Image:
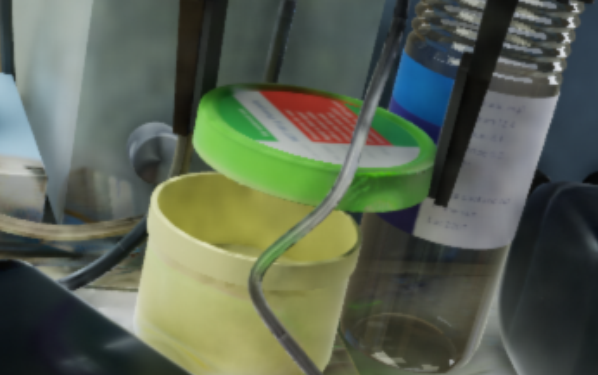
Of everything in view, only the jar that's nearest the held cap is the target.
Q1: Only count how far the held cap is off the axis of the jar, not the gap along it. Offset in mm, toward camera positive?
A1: 5 mm
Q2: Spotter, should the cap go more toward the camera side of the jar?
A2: No
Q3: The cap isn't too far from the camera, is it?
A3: No, it isn't.
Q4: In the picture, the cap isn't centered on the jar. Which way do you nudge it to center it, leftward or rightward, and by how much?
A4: Leftward, 13 mm
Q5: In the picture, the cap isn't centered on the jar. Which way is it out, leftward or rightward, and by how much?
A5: Rightward, 13 mm
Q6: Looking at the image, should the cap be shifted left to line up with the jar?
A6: Yes
